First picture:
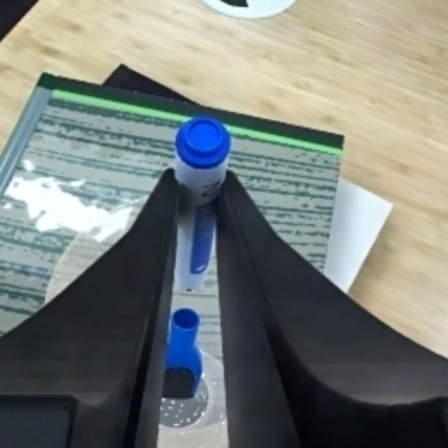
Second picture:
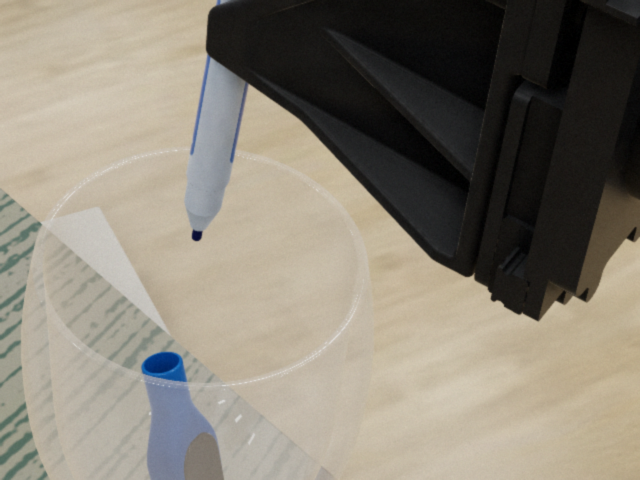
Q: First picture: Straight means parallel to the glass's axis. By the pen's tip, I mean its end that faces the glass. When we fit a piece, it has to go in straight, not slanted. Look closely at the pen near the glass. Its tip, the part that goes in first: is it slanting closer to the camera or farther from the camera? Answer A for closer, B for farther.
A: B

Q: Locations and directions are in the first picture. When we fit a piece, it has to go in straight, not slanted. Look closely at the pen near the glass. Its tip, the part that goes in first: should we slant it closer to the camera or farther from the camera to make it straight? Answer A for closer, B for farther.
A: A

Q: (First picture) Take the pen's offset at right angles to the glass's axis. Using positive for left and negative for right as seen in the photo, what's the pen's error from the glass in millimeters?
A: -4 mm

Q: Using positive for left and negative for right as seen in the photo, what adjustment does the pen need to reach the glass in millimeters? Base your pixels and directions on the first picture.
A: +4 mm

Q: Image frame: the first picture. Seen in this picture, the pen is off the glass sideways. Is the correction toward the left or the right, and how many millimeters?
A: Toward the left, 4 mm

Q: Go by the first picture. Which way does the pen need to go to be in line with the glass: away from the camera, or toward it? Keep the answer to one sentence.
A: It needs to go toward the camera.
